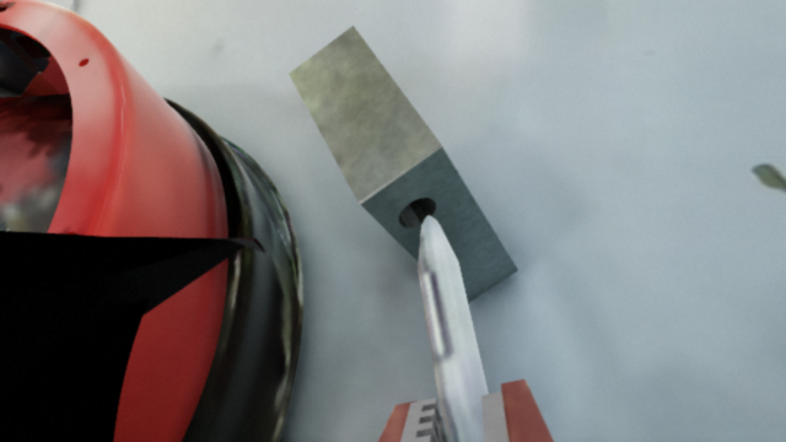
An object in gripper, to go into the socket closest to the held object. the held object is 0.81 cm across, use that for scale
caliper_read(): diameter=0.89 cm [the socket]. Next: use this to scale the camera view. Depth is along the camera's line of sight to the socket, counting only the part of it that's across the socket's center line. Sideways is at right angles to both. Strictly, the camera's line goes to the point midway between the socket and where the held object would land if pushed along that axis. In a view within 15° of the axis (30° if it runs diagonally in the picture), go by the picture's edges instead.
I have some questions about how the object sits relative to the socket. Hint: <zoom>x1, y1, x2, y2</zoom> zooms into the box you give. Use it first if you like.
<zoom>320, 150, 530, 360</zoom>
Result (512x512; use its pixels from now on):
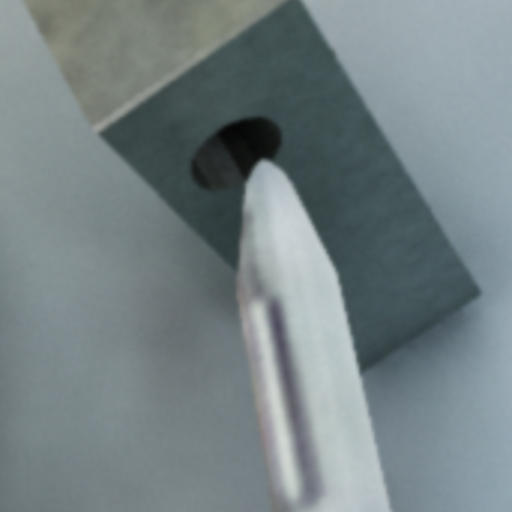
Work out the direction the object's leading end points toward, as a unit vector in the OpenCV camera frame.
[-0.10, -0.73, 0.67]
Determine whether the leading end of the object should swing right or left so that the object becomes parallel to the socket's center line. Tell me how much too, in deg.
15.9° left
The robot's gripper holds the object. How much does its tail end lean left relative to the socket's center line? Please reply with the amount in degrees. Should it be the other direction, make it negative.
+15.9
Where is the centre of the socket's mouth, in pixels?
(236, 154)
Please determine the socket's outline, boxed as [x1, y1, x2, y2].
[190, 117, 281, 190]
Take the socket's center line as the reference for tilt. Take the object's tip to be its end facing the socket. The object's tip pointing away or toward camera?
away
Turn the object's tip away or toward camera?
toward
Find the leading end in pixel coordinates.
(263, 163)
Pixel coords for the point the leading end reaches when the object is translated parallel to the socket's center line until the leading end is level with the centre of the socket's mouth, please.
(253, 147)
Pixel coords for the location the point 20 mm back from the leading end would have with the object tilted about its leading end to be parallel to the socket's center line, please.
(375, 339)
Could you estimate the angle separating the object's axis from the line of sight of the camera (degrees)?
48.0
